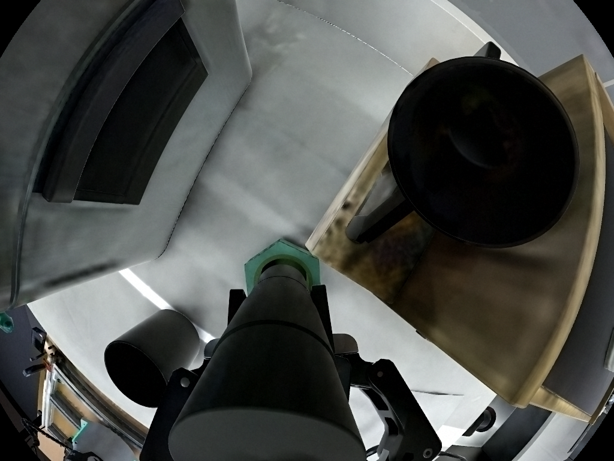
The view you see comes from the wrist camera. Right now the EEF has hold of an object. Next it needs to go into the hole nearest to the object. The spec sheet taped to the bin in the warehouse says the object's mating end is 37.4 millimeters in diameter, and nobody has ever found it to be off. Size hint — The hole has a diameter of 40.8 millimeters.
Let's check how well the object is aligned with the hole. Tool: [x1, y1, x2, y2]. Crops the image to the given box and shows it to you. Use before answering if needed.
[130, 220, 370, 460]
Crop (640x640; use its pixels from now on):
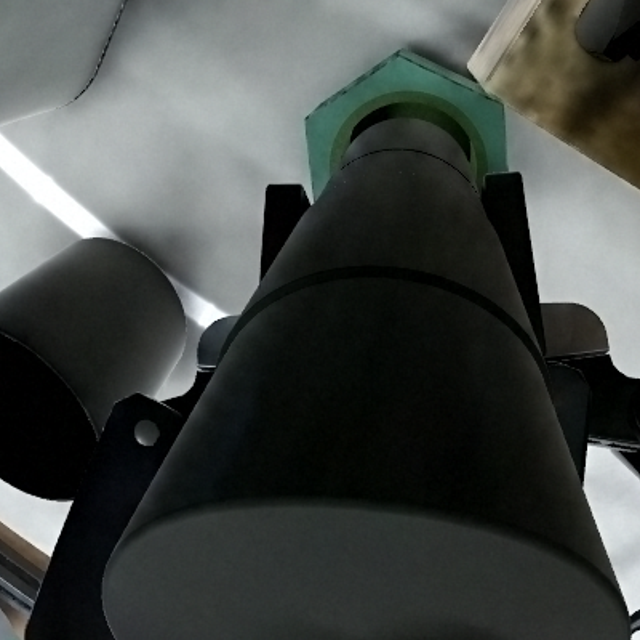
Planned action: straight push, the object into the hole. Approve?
Yes. It's lined up and straight, so guide it straight in.
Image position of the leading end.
[405, 182]
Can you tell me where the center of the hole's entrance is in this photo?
[408, 169]
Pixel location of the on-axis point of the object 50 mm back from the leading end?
[399, 240]
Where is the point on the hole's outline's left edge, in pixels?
[340, 169]
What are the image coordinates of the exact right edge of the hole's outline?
[476, 168]
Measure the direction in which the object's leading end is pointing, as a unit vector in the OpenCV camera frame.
[-0.08, 0.00, 1.00]
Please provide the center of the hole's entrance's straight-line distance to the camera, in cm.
19.5 cm
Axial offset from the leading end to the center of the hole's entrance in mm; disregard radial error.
Hard to tell when looking along the axis: roughly 2 to 22 mm. A look from the side would settle it.
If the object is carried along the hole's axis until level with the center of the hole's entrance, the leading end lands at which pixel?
[406, 172]
